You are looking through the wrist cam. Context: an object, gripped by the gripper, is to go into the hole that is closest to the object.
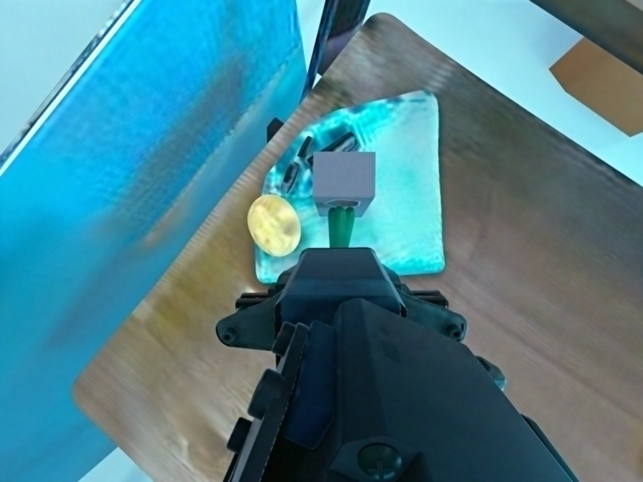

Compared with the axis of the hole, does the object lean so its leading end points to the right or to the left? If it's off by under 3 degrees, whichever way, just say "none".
none
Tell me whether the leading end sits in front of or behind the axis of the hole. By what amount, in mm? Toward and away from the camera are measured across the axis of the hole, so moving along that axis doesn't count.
Hard to tell from this view: probably between 4.0 mm in front and 9.0 mm behind. A closer look or another angle would help.
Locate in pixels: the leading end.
[342, 207]
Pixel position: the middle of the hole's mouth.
[342, 203]
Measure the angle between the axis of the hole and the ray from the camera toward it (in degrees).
78 degrees
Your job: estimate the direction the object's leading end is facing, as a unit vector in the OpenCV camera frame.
[0.05, -1.00, 0.07]
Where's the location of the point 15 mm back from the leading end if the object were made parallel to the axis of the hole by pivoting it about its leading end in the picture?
[342, 230]
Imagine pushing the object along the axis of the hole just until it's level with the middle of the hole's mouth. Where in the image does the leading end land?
[342, 204]
